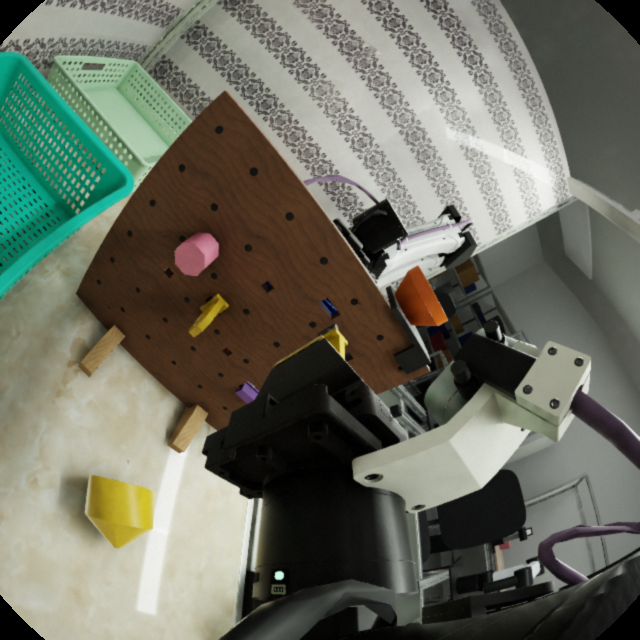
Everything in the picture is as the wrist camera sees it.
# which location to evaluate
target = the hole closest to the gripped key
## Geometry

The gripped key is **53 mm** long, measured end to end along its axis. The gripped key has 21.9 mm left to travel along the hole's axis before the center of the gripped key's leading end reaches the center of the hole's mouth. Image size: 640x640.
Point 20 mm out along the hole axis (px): (326, 323)

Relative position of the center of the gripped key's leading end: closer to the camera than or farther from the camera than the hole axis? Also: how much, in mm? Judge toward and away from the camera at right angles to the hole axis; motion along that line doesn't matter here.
Farther, 4 mm

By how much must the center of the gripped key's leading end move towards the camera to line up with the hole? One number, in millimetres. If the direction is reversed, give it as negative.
4
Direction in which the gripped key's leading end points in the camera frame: [0.04, -0.55, 0.83]
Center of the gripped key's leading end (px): (327, 330)
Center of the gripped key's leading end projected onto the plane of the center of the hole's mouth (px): (330, 313)
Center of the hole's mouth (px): (329, 309)
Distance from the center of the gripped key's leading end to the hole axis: 5 mm
